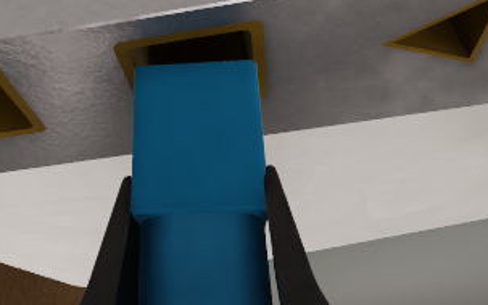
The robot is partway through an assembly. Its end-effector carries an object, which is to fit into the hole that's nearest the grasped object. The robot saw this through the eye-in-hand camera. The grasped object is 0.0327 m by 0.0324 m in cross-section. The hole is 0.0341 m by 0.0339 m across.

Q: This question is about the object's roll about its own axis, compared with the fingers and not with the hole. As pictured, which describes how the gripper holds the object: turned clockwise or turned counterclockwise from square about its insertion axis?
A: It's held turned clockwise from square.

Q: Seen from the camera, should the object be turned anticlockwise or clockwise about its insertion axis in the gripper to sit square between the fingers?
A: Anticlockwise

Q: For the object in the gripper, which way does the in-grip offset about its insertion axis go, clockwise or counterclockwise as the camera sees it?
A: clockwise

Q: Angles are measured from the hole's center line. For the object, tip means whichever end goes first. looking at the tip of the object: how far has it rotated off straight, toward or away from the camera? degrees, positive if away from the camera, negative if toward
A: -4°

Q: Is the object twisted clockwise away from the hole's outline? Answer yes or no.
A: Yes

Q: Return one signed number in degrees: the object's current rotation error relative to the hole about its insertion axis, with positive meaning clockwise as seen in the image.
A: 4

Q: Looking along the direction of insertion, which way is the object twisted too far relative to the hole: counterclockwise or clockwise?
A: clockwise

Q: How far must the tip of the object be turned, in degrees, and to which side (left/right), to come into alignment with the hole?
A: 4 degrees, left

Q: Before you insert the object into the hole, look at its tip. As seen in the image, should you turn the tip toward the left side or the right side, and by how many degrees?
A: The left side, 4 degrees
